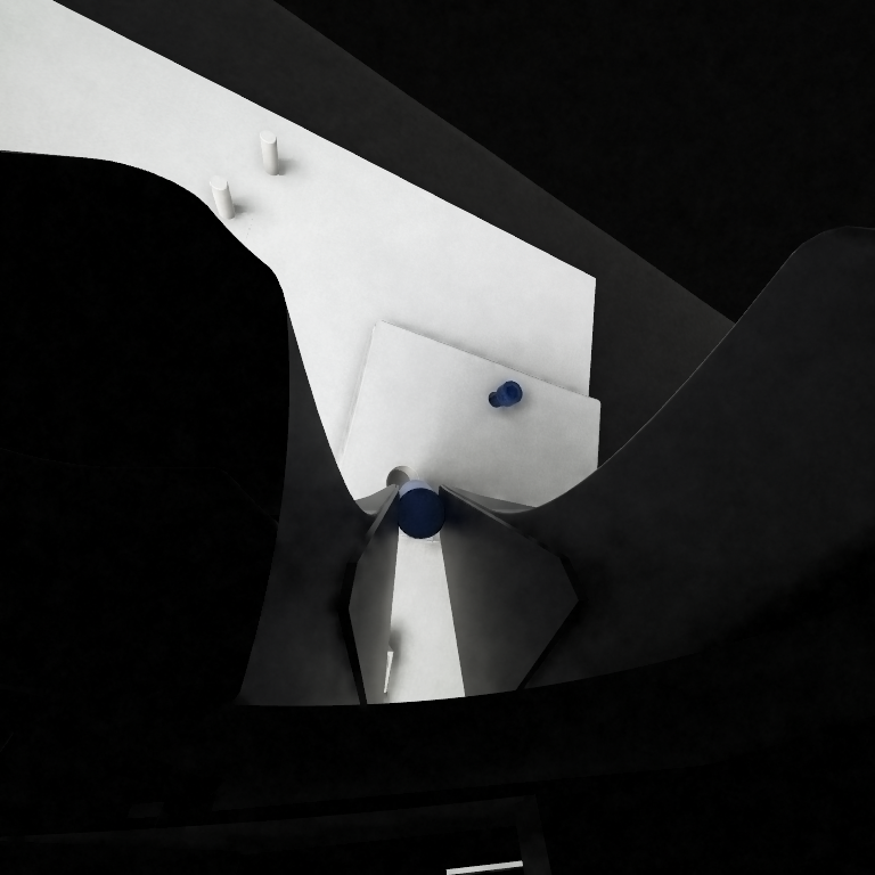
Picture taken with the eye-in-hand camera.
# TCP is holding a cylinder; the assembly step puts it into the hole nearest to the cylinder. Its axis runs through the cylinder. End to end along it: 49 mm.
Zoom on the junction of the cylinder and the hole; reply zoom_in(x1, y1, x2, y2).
zoom_in(360, 400, 540, 580)
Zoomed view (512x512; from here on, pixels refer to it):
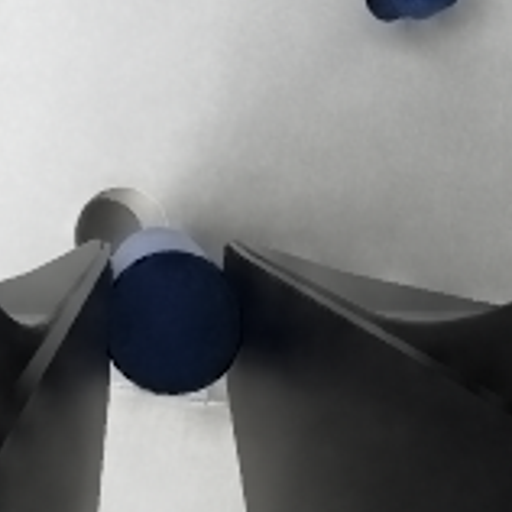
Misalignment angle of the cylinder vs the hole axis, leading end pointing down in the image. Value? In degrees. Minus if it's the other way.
-5
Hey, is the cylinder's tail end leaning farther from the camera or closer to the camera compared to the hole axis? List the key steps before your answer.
Leading end at (160, 276)
30 mm back along its center line: (167, 300)
If it were straight, that would be at (227, 267)
The difference has a component of 62.2 px closer to the camera
At about 7.31 px/mm, that's 62.2 / 7.31 = 8.5 mm
Its tail end leans asin(8.5 / 30) = 16° that way, so its leading end points farther from the camera
Answer: Closer
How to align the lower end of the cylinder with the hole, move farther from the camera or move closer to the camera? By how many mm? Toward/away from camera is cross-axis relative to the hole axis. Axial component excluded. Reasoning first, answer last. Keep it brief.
Leading end at (160, 276), hole at (122, 236)
Gap along the axis ≈ 12.6 mm
Pushed straight in, it lands at (138, 279)
Its miss has a component of 6.7 px farther from the camera
Scale that way ≈ 5.66 px/mm
Offset = 6.7 / 5.66 = 1.2 mm
Answer: 1.2 mm closer
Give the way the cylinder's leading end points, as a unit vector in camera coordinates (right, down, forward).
[-0.09, 0.07, 0.99]
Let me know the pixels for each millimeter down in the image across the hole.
5.9
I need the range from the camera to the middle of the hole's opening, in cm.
16.8 cm
